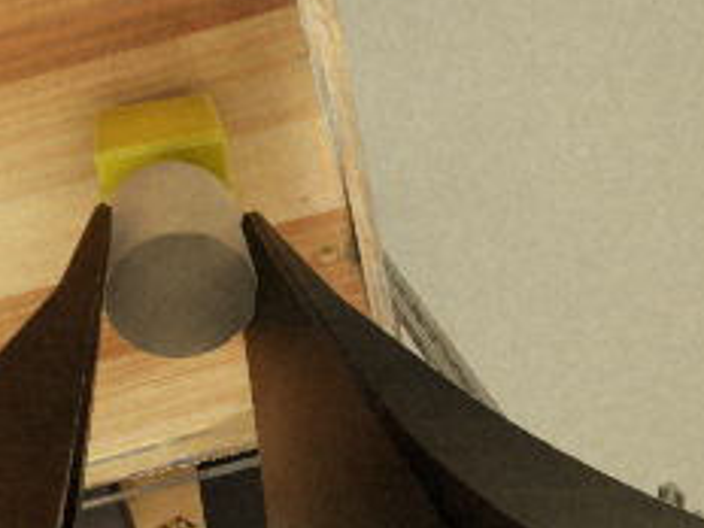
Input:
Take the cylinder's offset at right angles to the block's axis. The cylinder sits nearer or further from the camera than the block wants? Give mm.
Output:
Further, 3 mm.
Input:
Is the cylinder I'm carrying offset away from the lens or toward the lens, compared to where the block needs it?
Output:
It's offset away from the lens.
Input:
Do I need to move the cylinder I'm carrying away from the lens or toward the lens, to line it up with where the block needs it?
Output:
I need to move it toward the lens.
